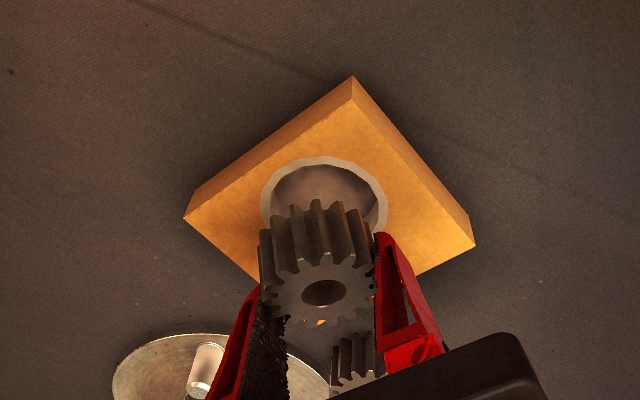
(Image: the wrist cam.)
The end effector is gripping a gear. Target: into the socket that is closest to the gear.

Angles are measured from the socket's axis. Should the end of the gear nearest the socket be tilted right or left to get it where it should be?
right

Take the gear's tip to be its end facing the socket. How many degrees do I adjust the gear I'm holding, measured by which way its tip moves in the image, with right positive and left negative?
13°

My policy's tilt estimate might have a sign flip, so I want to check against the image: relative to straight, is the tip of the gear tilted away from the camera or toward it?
The tip is tilted toward the camera.

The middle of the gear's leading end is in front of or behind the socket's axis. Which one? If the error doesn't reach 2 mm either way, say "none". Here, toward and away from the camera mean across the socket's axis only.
none

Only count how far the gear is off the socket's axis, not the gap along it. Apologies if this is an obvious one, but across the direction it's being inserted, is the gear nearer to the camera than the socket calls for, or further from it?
further

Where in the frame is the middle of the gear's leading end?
(313, 239)

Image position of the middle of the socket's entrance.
(323, 211)

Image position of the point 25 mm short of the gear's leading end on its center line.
(323, 293)

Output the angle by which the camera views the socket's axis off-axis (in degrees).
38°

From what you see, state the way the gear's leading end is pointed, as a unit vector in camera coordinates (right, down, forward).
[-0.15, -0.69, 0.71]

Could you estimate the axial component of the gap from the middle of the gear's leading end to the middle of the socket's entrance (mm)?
16.7 mm

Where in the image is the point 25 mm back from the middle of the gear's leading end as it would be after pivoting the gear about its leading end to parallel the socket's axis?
(307, 287)

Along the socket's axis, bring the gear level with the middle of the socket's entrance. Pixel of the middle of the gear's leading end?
(317, 211)
